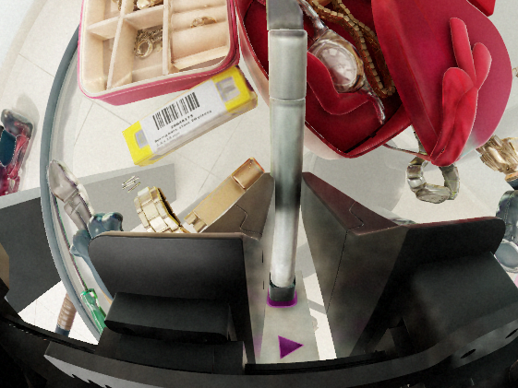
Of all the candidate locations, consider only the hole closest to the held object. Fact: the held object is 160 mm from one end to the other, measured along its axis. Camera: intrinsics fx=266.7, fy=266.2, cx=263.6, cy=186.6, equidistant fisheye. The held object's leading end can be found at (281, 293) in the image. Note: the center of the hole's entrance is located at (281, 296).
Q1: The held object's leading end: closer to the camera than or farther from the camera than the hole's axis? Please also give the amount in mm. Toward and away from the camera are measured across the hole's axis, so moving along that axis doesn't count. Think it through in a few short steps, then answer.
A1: Leading end at (281, 293), hole at (281, 296)
Gap along the axis ≈ 0.9 mm
Pushed straight in, it lands at (281, 294)
Its miss has a component of 2.5 px farther from the camera
Scale that way ≈ 1.26 px/mm
Offset = 2.5 / 1.26 = 2.0 mm
Answer: farther, 2.0 mm

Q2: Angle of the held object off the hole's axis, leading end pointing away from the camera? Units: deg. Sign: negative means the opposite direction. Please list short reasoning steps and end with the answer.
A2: If it were straight, the held object would be seen about 42° from end-on
It's seen about 35° from end-on
Its rear end leans 42 - 35 = 7° closer to the camera, so its leading end points farther from the camera
Answer: 7

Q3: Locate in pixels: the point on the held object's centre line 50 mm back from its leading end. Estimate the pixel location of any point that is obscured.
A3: (284, 229)

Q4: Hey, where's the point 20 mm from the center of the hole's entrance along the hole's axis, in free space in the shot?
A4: (282, 272)
